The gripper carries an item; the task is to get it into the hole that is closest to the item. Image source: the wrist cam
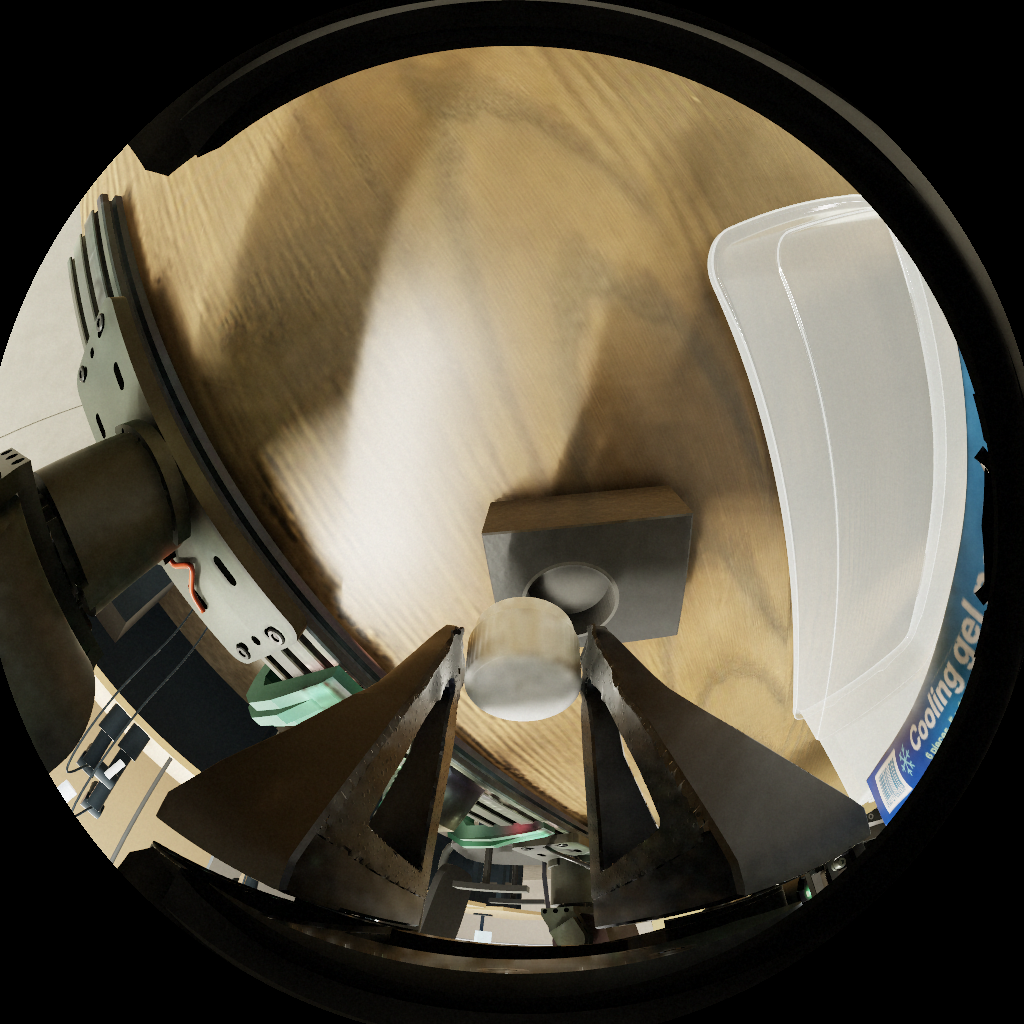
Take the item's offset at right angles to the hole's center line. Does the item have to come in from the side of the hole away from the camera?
No
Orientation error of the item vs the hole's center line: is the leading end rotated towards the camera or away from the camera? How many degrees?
away, 1 deg
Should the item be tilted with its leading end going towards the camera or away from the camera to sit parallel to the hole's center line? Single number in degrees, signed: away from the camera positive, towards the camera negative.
-1
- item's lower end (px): (524, 635)
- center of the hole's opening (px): (570, 603)
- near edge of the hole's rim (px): (570, 564)
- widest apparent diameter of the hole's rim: 91 px
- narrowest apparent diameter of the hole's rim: 70 px
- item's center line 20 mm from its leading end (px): (522, 688)
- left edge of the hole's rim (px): (525, 605)
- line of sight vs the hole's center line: 39 deg
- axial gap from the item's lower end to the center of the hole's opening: 21.6 mm
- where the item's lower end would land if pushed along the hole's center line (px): (526, 591)
